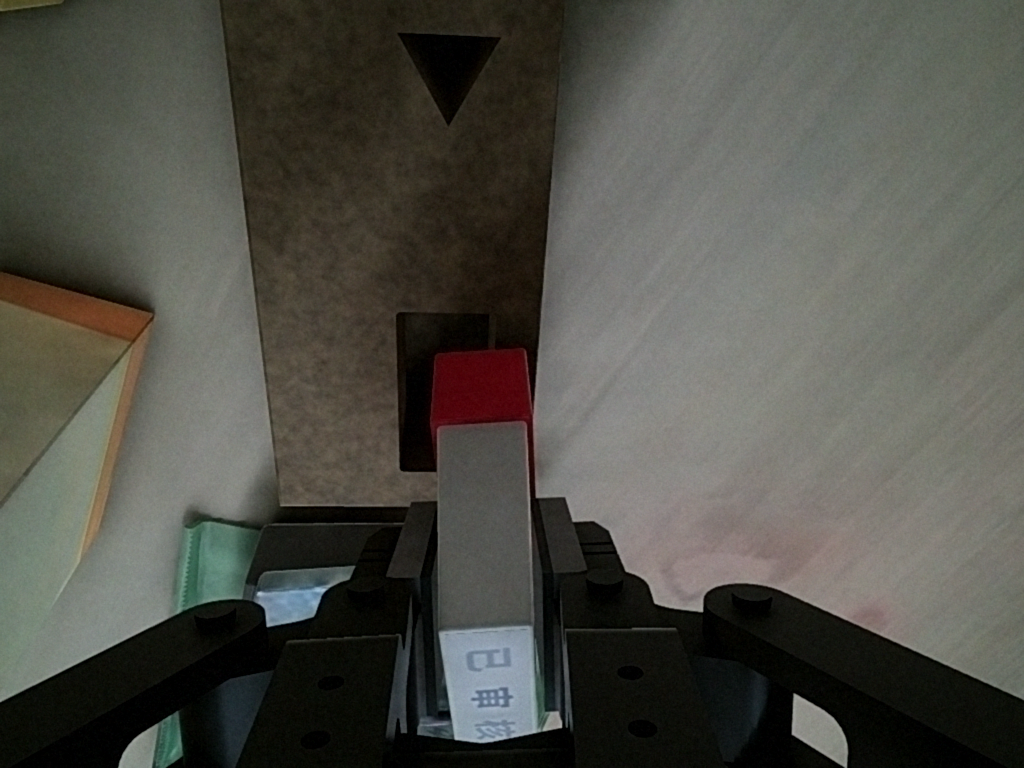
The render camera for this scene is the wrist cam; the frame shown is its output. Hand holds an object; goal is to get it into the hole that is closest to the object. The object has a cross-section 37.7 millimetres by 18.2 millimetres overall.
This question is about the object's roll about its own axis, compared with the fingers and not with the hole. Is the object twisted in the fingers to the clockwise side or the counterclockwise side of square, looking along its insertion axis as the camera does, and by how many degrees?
the counterclockwise side, 2 degrees
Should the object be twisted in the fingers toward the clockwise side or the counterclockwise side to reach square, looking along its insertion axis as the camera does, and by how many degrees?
the clockwise side, 2 degrees
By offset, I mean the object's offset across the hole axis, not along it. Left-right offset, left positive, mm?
-8.5 mm
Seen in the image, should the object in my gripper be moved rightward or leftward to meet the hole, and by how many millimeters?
Leftward, 8.5 mm
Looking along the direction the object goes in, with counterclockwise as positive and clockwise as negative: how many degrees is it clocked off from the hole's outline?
6°
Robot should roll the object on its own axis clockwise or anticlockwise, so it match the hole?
clockwise
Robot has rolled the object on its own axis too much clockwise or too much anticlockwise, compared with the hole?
anticlockwise
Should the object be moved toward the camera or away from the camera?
toward the camera
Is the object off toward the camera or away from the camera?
away from the camera
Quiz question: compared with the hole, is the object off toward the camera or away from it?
Away from it
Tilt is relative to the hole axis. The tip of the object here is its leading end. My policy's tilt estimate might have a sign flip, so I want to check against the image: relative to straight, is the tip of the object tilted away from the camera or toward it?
The tip is tilted toward the camera.
